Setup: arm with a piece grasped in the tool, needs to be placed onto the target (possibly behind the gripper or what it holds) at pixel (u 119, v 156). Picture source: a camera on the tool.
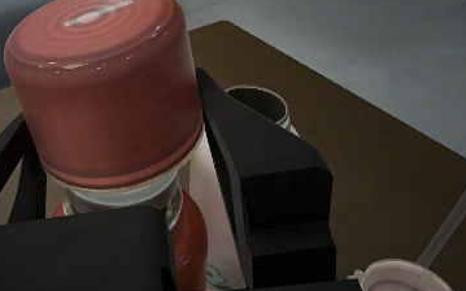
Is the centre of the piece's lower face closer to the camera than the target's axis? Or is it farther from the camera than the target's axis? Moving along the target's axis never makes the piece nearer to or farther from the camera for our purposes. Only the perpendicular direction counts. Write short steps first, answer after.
Lower end at (120, 132), target at (119, 156)
Gap along the axis ≈ 24.9 mm
Pushed straight on, it lands at (123, 179)
Its miss has a component of 23.2 px closer to the camera
Scale that way ≈ 1.67 px/mm
Offset = 23.2 / 1.67 = 13.9 mm
So: Closer
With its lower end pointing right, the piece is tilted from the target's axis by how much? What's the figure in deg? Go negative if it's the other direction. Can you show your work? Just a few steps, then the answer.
Lower end at (120, 132)
30 mm back along its center line: (102, 66)
If it were straight, that would be at (116, 65)
The difference has a component of 14.1 px left
At about 2.87 px/mm, that's 14.1 / 2.87 = 4.9 mm
Its top leans asin(4.9 / 30) = 9° that way, so its lower end points right
So: 9
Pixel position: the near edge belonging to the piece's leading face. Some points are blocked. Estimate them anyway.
(124, 193)
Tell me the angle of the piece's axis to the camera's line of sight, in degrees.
52°
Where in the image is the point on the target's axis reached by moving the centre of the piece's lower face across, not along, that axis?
(116, 110)
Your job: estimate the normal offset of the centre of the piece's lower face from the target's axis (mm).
14.0 mm
